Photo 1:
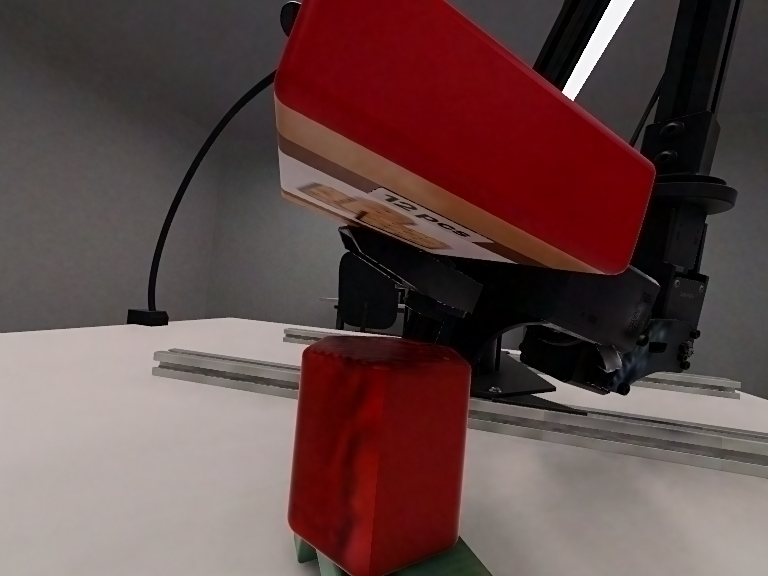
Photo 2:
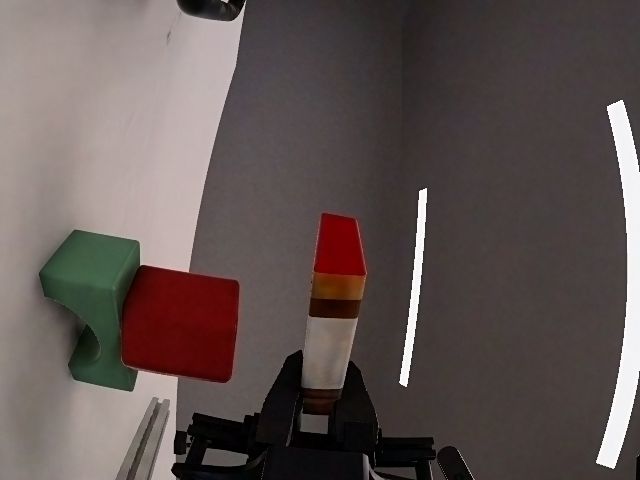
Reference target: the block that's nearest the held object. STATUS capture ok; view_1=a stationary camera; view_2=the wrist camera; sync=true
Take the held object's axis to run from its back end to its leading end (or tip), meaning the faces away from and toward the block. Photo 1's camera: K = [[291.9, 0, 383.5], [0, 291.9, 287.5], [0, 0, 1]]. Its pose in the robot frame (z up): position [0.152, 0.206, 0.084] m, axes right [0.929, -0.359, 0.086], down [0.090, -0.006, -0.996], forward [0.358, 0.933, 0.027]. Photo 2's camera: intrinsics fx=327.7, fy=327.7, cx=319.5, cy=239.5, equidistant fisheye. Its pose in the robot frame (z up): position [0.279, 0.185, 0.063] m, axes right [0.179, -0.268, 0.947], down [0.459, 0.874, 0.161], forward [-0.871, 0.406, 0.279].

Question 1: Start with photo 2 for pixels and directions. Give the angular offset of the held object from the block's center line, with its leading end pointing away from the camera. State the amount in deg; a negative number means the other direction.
16

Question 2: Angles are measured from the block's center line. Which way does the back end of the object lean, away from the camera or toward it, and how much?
Toward the camera, 16 degrees.

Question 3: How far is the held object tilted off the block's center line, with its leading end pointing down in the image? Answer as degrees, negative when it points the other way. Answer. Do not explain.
-1

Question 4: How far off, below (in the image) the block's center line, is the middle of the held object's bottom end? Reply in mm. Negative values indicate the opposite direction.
-10.5

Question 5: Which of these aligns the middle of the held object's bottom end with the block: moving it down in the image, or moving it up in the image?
down

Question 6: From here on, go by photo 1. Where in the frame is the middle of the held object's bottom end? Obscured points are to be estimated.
(385, 223)

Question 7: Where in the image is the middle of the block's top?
(386, 346)

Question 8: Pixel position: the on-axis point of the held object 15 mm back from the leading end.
(408, 161)

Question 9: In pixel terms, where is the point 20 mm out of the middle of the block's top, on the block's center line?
(392, 270)

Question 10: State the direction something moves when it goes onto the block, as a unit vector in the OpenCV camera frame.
[-0.09, 1.00, -0.03]

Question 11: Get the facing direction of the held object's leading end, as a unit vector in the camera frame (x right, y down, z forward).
[-0.35, 0.93, 0.05]

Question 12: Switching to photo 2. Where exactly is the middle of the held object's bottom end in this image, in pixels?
(308, 315)

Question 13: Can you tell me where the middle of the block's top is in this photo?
(233, 332)

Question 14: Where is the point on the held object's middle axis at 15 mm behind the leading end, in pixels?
(343, 319)

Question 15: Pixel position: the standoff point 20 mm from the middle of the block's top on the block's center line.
(282, 337)

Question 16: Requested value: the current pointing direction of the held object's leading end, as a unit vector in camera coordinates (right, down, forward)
[-0.99, -0.11, 0.00]

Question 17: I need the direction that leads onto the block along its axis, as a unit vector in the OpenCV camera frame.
[-0.95, -0.16, -0.28]

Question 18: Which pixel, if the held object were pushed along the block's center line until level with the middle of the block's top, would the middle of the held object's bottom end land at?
(236, 306)

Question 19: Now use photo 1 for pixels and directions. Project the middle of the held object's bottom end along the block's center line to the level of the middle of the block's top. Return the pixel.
(374, 353)
